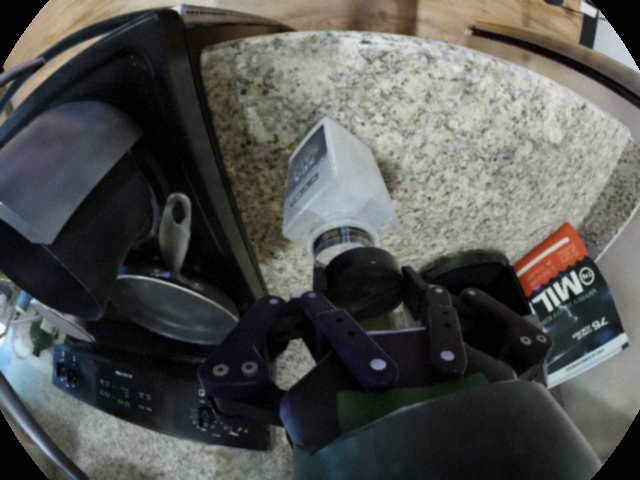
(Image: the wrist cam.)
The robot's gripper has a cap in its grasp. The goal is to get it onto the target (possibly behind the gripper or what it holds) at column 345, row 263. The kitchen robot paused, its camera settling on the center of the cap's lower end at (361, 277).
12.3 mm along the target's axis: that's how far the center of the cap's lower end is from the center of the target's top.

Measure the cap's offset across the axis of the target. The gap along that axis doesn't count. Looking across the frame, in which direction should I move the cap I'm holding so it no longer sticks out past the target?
To the left.
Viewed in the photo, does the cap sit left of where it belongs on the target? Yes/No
No
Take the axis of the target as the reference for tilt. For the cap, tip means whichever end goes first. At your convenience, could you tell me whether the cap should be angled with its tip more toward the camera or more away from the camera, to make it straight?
Toward
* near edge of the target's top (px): (341, 241)
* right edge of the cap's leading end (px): (400, 270)
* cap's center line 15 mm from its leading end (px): (364, 293)
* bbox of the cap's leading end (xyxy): [322, 245, 399, 302]
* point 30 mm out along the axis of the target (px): (350, 300)
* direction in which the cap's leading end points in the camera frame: [-0.01, -0.58, 0.82]
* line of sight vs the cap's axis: 45°
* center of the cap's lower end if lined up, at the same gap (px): (347, 277)
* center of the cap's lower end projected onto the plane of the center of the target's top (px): (359, 263)
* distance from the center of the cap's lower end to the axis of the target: 10.1 mm
